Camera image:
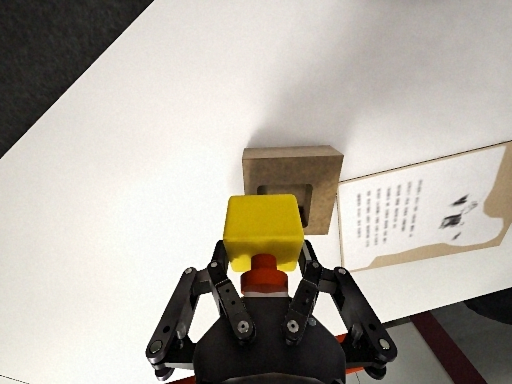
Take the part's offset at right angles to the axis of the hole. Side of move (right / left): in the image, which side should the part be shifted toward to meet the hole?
Right

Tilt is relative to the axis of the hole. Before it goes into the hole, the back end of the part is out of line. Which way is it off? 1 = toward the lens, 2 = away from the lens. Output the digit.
2

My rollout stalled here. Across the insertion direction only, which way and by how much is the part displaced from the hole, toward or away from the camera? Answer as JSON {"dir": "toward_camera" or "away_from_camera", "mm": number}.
{"dir": "toward_camera", "mm": 18}

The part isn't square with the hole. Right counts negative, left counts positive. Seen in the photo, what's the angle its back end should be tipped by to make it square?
-3°
